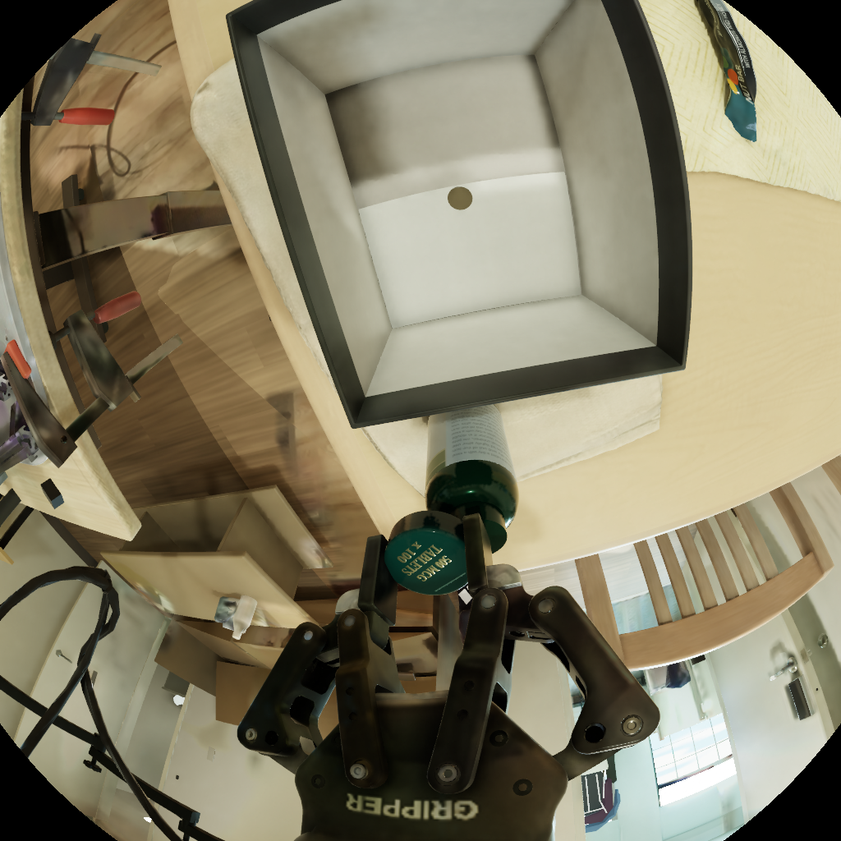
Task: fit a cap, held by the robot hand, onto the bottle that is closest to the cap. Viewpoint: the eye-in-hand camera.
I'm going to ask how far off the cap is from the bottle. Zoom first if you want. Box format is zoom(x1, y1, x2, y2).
zoom(300, 400, 570, 670)
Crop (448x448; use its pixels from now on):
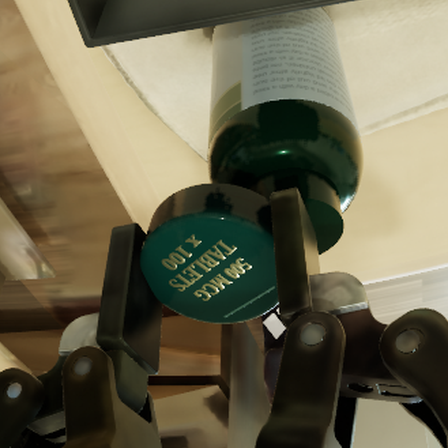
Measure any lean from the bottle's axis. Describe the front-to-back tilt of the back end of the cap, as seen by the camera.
Leaning toward the camera
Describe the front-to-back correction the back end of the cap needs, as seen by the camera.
Leaning away from the camera
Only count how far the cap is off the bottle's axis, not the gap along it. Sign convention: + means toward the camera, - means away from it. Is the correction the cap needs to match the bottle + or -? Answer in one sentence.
The correction is -.
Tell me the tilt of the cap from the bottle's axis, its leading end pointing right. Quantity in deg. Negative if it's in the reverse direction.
5
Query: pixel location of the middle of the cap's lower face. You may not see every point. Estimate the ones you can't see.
(220, 241)
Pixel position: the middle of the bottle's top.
(291, 231)
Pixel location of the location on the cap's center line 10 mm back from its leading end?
(216, 265)
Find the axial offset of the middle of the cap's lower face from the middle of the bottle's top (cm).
0.7 cm
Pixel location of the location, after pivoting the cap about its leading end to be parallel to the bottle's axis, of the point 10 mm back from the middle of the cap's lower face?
(219, 270)
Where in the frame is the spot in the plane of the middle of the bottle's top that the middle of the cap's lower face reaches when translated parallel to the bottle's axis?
(221, 222)
